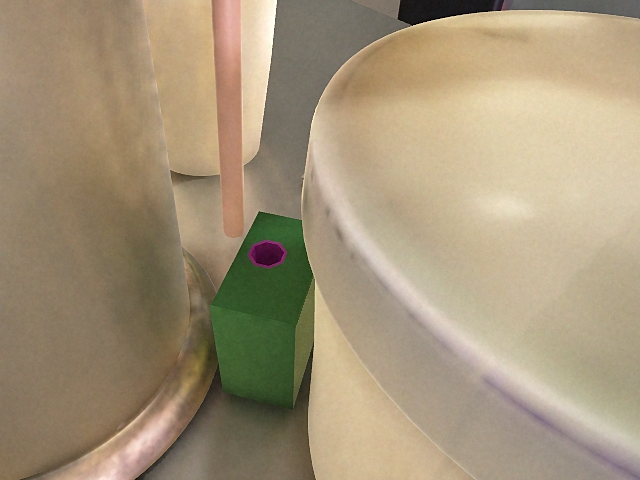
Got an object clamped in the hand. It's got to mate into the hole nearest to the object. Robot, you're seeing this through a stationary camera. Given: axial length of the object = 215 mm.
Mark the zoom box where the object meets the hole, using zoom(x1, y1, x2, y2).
zoom(130, 120, 300, 290)
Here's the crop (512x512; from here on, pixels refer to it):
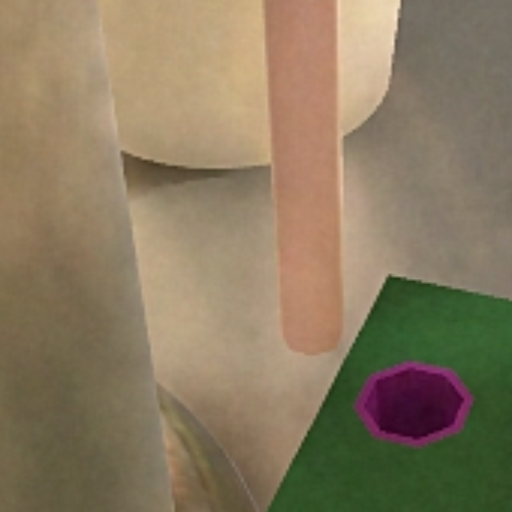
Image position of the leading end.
(312, 336)
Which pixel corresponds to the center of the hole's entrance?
(414, 402)
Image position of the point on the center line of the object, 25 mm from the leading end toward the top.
(304, 109)
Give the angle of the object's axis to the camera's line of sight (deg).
47 degrees
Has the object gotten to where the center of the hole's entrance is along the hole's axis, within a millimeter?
no
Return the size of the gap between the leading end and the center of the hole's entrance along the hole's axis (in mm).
6.3 mm
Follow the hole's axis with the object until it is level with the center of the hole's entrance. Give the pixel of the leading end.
(316, 384)
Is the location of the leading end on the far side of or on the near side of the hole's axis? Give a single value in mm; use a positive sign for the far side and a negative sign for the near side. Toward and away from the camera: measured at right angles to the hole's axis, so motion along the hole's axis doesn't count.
3.2
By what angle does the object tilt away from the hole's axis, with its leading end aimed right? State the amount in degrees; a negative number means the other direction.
-2
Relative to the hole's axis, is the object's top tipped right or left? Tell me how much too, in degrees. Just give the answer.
right, 2 degrees
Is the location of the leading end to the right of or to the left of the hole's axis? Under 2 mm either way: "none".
left
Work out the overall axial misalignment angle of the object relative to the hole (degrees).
2 degrees
